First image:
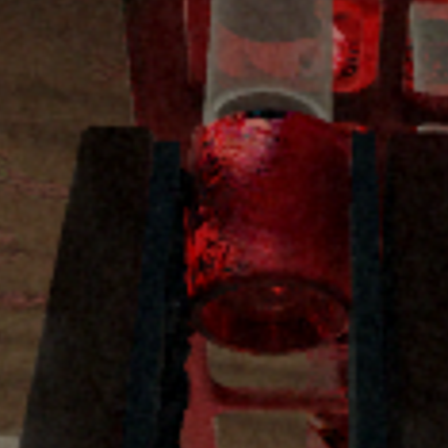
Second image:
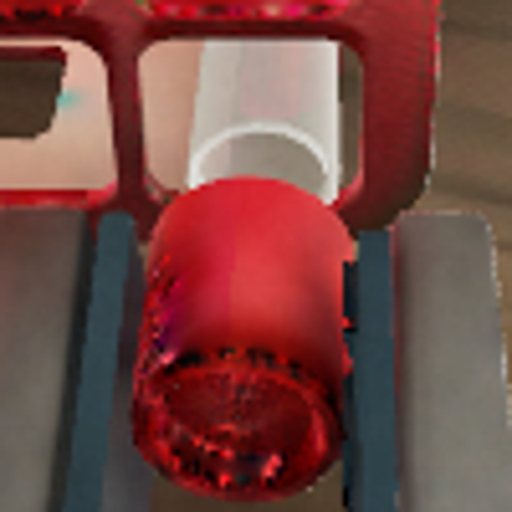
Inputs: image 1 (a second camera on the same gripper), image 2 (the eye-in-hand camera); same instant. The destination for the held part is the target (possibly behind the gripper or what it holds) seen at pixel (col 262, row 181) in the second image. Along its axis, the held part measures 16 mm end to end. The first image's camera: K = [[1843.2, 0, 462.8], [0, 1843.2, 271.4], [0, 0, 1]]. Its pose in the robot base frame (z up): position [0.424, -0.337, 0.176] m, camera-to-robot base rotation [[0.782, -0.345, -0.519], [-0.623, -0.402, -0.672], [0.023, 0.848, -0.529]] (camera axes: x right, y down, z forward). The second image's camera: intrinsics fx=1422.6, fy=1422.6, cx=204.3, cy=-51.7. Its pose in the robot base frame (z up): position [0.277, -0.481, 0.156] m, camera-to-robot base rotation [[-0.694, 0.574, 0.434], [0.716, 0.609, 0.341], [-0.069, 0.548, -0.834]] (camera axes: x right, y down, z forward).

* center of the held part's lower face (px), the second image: [251, 250]
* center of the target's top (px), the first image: [267, 124]

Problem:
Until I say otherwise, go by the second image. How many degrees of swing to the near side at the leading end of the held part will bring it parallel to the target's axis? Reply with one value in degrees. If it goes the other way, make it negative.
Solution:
+1.4
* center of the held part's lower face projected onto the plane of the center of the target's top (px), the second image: [254, 203]
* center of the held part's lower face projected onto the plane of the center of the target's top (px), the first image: [274, 110]

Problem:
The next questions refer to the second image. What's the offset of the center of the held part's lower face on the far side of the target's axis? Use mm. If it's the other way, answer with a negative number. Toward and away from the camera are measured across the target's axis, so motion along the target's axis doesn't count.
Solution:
+2.2
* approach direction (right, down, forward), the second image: [0.07, -0.55, 0.83]
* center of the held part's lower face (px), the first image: [272, 155]
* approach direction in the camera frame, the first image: [-0.02, -0.85, 0.53]
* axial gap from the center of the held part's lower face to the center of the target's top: 4.9 mm
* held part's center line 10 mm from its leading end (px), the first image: [270, 253]
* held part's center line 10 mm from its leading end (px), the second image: [243, 357]
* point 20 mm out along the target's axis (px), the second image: [251, 402]
